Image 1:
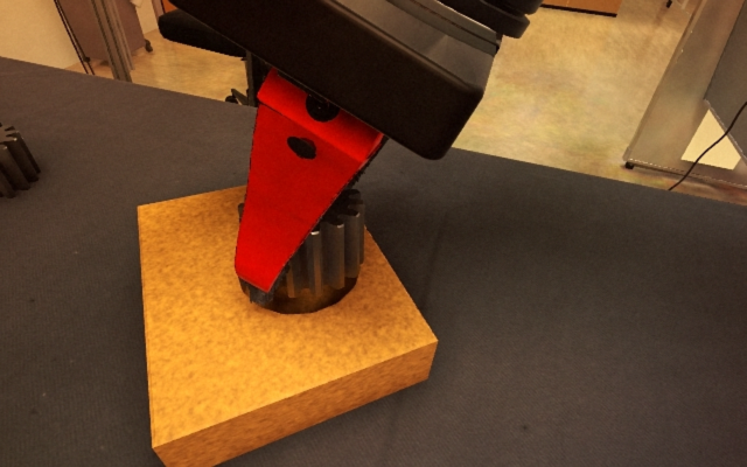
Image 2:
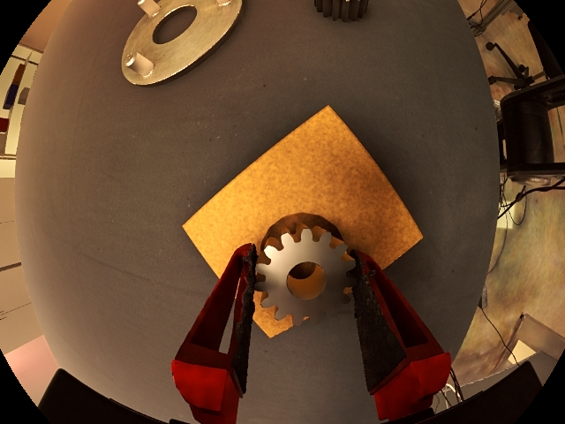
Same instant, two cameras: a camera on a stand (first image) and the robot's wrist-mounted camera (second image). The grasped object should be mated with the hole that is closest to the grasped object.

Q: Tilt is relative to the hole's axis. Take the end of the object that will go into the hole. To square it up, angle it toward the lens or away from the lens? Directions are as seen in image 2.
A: Toward the lens
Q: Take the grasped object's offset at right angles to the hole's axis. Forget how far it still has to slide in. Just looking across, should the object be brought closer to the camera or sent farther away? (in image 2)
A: closer
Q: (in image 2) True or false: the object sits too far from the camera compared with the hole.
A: True
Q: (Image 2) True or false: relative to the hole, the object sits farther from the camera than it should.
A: True
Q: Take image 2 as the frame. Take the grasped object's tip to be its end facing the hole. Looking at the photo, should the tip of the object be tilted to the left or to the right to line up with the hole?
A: To the right.
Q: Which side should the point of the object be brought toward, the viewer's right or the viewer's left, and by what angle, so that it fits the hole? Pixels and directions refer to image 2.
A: The viewer's right, 9°
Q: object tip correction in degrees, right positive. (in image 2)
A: 9
